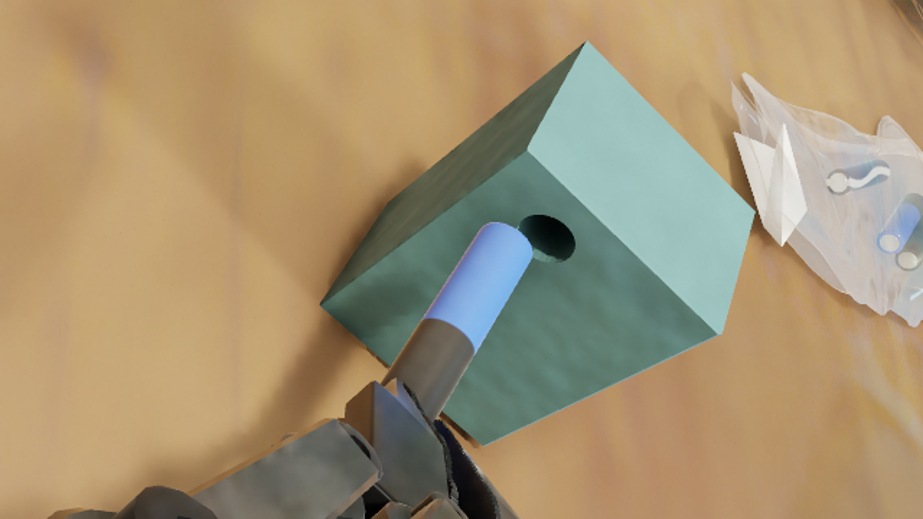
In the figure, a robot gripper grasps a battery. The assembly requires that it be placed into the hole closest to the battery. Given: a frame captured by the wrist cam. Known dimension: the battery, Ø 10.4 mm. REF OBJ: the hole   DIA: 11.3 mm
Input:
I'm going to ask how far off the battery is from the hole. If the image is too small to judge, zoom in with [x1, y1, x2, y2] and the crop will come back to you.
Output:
[340, 120, 700, 480]
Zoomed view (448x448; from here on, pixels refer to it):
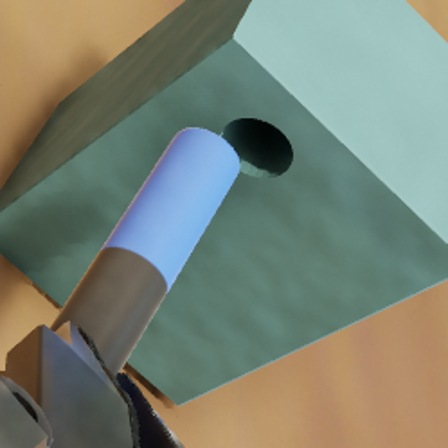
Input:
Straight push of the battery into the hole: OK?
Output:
No. Tilt the battery's rear end 4 degrees to the right and 8 degrees nearer to the camera, pivoting on its leading end. Move the battery 5.9 mm to the right and 3.7 mm further from the camera. Then slide it straight in.
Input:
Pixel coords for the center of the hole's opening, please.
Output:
[256, 148]
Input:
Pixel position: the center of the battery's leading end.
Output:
[210, 148]
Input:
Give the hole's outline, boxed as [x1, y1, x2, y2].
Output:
[219, 118, 293, 178]
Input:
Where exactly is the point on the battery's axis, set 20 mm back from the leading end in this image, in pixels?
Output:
[147, 250]
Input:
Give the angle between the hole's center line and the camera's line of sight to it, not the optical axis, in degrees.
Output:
43 degrees
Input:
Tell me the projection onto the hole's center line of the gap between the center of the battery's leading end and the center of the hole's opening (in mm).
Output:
7.9 mm
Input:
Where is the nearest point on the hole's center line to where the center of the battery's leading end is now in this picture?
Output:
[239, 182]
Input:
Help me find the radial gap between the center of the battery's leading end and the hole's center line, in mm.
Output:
6.9 mm
